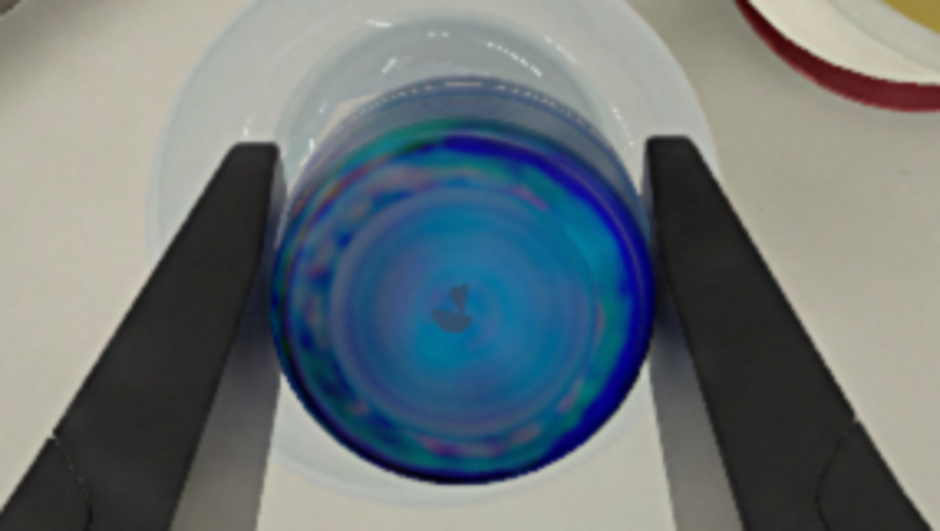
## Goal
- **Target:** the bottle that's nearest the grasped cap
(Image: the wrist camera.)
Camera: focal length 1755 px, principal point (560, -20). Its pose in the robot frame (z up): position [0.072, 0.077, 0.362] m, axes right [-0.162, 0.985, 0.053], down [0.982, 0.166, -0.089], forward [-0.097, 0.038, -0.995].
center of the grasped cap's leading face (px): (465, 247)
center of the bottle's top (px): (427, 221)
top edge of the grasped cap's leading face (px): (465, 72)
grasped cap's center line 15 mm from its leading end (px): (463, 311)
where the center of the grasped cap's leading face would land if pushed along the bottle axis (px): (465, 243)
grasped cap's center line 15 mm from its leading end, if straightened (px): (465, 259)
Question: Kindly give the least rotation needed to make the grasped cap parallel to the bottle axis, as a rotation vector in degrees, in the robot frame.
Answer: [2, -16, 0]
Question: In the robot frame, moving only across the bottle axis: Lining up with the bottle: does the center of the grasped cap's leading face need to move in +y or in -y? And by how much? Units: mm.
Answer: -y, 3.8 mm
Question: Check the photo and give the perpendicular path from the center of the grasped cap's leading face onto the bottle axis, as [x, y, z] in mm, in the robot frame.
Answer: [-1.4, -3.8, 0.0]
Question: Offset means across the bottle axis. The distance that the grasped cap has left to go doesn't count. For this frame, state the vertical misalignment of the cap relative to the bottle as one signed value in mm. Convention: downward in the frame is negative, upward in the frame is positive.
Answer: -2.0 mm
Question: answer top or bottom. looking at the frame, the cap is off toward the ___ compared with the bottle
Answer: bottom
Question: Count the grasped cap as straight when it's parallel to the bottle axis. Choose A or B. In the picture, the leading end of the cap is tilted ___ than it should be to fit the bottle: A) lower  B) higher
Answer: B
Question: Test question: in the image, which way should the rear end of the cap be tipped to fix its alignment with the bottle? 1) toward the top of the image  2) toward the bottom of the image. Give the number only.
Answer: 1
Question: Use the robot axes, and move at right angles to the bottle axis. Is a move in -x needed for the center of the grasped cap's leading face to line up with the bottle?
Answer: yes
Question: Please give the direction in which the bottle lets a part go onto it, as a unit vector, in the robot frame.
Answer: [0.00, 0.00, -1.00]
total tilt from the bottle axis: 16.4 degrees
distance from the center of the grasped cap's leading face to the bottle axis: 4.0 mm
